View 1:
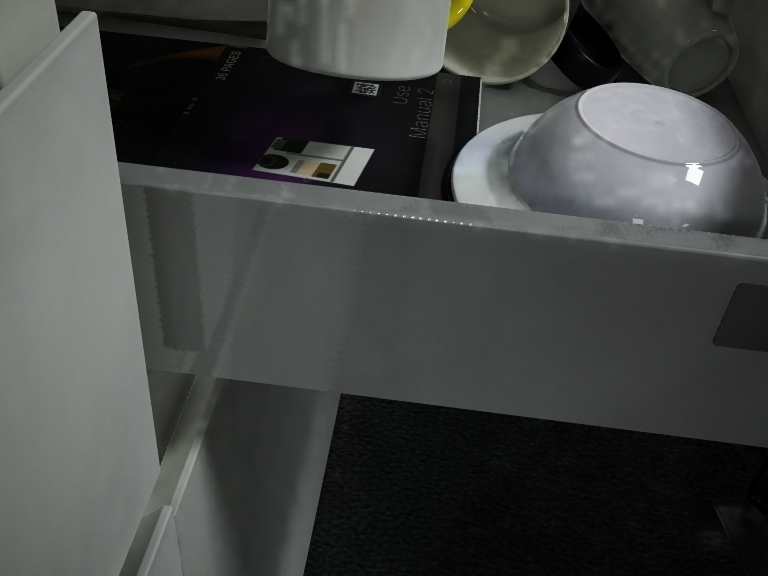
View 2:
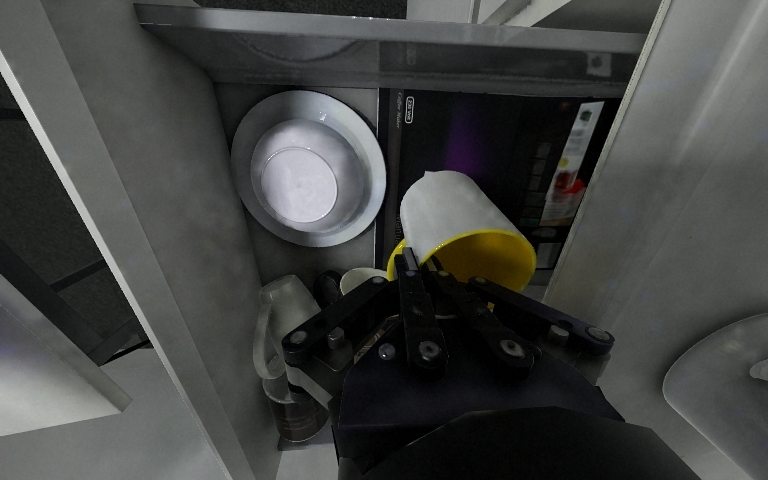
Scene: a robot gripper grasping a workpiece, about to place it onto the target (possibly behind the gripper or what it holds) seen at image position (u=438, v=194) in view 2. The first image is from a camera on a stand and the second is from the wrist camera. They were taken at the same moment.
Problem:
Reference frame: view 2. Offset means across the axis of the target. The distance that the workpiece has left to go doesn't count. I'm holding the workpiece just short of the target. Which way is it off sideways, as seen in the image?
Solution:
Left.
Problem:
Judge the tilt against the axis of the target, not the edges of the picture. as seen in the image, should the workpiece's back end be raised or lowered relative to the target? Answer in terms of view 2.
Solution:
it should be raised.
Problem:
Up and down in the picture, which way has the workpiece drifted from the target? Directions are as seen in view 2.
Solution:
Down
